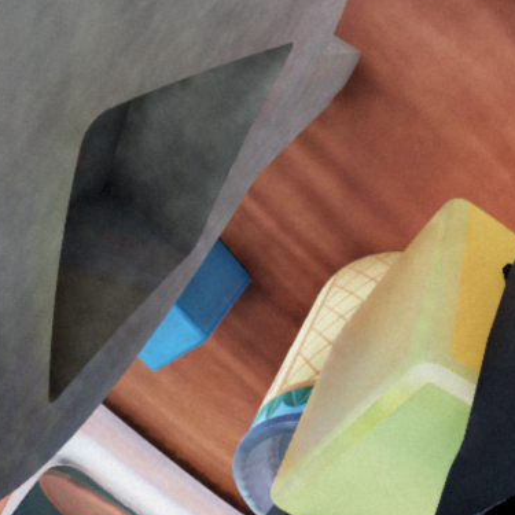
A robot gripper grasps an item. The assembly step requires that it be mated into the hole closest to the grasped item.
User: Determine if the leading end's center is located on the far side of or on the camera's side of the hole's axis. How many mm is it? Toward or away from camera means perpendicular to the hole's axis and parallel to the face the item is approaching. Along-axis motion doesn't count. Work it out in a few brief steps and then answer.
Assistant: Leading end at [359, 341], hole at [164, 212]
Gap along the axis ≈ 24.2 mm
Pushed straight in, it lands at [168, 216]
Its miss has a component of 5.6 px away from the camera
Scale that way ≈ 2.67 px/mm
Offset = 5.6 / 2.67 = 2.1 mm
Answer: Far side, 2.1 mm

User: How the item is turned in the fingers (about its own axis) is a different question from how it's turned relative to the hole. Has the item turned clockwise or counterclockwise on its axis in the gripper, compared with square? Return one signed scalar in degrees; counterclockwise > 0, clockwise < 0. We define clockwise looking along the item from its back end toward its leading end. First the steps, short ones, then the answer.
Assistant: Across its leading end, its midline runs from [301, 407] to [443, 246]
Square in the fingers, that would run from [301, 406] to [442, 247]
So it's rolled about 1° clockwise
Answer: -1

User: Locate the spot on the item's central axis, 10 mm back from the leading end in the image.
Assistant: [436, 388]

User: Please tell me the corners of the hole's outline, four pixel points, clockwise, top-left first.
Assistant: [87, 118], [297, 40], [195, 248], [48, 409]
